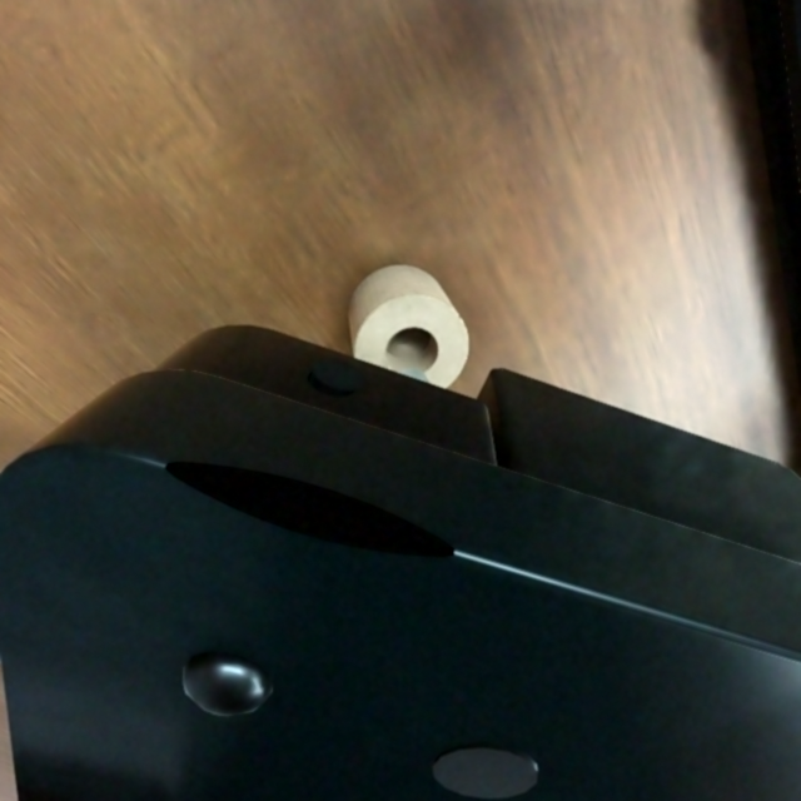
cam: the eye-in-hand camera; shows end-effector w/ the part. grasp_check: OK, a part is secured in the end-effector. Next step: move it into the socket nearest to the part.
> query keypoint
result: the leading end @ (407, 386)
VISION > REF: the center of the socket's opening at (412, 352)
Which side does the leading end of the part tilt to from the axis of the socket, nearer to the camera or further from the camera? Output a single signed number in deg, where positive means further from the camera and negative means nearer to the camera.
-4
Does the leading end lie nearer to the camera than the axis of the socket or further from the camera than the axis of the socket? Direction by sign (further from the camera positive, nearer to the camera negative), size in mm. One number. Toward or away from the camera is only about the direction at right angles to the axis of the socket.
6.2
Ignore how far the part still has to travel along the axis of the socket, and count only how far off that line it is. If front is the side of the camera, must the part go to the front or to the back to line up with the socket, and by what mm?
To the front, 6.2 mm.
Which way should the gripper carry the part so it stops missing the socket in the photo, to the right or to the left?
It should carry it to the right.
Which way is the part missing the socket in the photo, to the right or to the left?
It's missing it to the left.
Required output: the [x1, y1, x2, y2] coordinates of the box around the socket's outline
[385, 327, 438, 376]
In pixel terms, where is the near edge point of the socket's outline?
(404, 328)
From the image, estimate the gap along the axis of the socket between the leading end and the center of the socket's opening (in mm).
7.7 mm
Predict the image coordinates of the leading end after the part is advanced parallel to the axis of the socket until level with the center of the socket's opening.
(403, 374)
